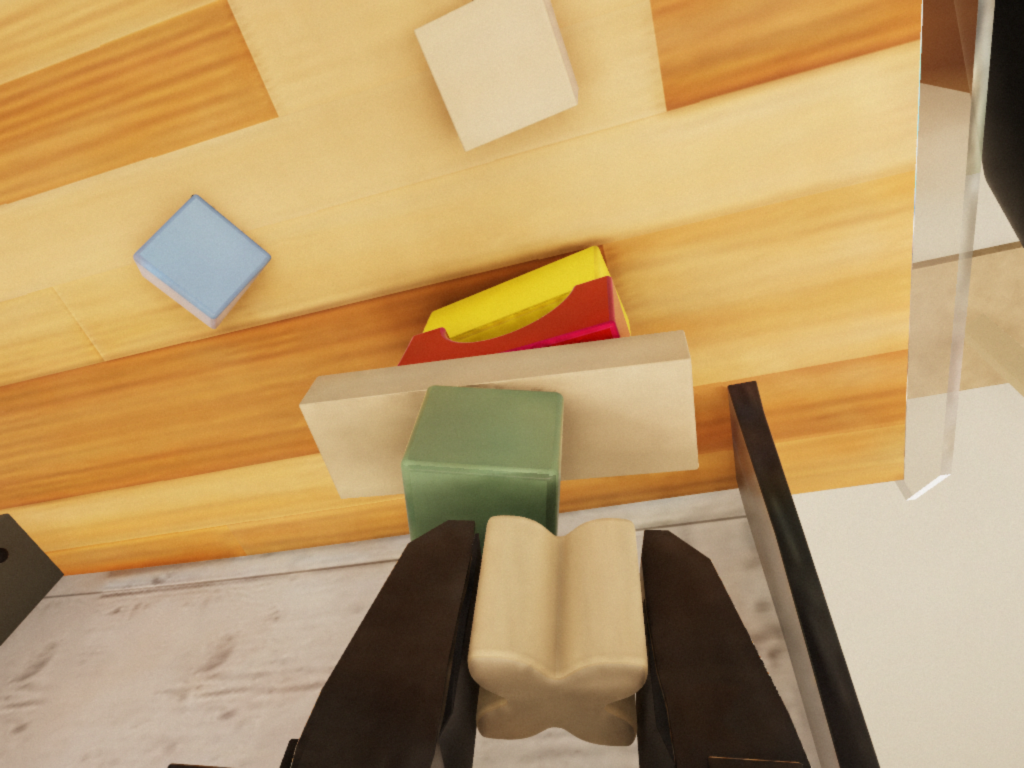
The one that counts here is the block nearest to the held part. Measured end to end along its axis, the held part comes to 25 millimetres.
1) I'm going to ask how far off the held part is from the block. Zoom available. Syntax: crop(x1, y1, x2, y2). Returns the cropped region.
crop(280, 198, 850, 768)
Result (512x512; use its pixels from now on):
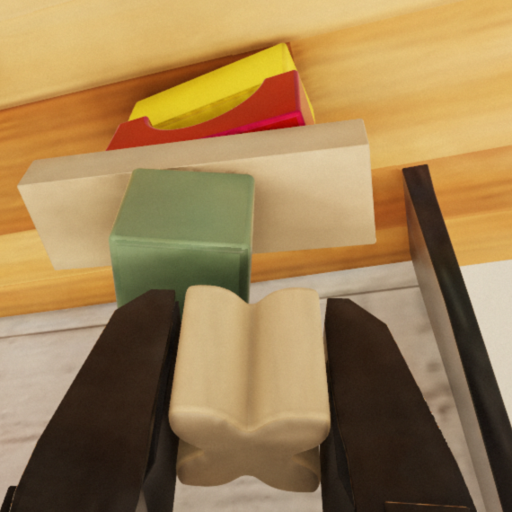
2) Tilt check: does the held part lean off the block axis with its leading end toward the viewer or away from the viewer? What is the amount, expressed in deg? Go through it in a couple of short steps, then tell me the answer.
If it were straight, the held part would be seen about 48° from end-on
It's seen about 53° from end-on
Its tail end leans 53 - 48 = 5° away from the viewer, so its leading end points toward the viewer
So: 5 degrees toward
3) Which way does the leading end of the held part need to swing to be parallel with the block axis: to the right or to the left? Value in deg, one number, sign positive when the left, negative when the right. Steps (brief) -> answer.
Leading end at [251, 325]
20 mm back along its center line: [248, 425]
If it were straight, that would be at [246, 419]
The difference has a component of 3.2 px to the right
At about 6.09 px/mm, that's 3.2 / 6.09 = 0.5 mm
Its tail end leans asin(0.5 / 20) = 1° that way, so its leading end points to the left
So: -1
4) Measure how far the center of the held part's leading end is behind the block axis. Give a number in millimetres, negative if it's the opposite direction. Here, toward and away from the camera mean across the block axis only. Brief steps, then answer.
Leading end at [251, 325], block at [180, 297]
Gap along the axis ≈ 8.9 mm
Pushed straight on, it lands at [252, 292]
Its miss has a component of 14.4 px toward the viewer
Scale that way ≈ 3.45 px/mm
Offset = 14.4 / 3.45 = 4.2 mm
So: -4.2
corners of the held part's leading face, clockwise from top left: [184, 280], [320, 285], [310, 366], [192, 360]
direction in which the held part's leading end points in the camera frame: [0.08, -0.60, 0.79]
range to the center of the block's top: 12.3 cm
